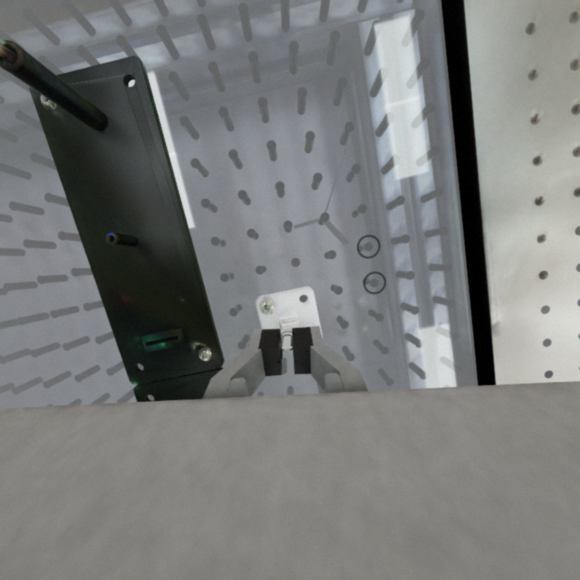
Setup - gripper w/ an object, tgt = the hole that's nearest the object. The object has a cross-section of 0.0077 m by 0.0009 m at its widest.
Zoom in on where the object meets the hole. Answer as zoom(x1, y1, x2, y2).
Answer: zoom(250, 290, 350, 390)
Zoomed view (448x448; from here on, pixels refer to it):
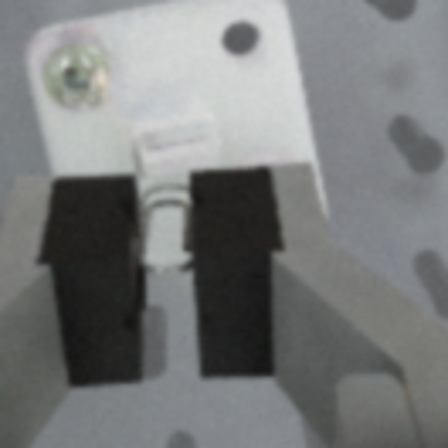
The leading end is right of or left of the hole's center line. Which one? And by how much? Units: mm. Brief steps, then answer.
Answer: Leading end at (170, 186), hole at (175, 150)
Gap along the axis ≈ 3.1 mm
Pushed straight in, it lands at (170, 179)
Its miss has a component of 3.7 px left
Scale that way ≈ 6.9 px/mm
Offset = 3.7 / 6.9 = 0.5 mm
So: 0.5 mm left
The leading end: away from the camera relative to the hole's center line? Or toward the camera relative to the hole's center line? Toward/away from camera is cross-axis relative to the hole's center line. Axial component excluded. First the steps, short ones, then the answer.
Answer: Leading end at (170, 186), hole at (175, 150)
Gap along the axis ≈ 3.1 mm
Pushed straight in, it lands at (170, 179)
Its miss has a component of 29.6 px away from the camera
Scale that way ≈ 6.67 px/mm
Offset = 29.6 / 6.67 = 4.4 mm
So: away
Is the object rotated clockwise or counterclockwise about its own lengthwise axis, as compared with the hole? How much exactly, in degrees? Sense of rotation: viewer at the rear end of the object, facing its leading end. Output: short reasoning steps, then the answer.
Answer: Across its leading end, its midline runs from (150, 187) to (190, 185)
Matched to the hole, that would run from (150, 190) to (190, 182)
So it's rolled about 9° clockwise
So: 9° clockwise
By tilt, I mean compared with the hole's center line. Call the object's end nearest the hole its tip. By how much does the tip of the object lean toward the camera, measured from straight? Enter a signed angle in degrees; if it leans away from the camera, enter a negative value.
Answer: -5°
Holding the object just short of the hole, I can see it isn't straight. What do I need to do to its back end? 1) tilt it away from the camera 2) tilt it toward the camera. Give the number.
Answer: 1
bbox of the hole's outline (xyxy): [141, 135, 210, 164]
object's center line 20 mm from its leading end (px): (166, 229)
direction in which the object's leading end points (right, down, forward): [0.02, -0.06, 1.00]
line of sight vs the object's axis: 15°
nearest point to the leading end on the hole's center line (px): (175, 156)
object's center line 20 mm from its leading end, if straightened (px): (167, 242)
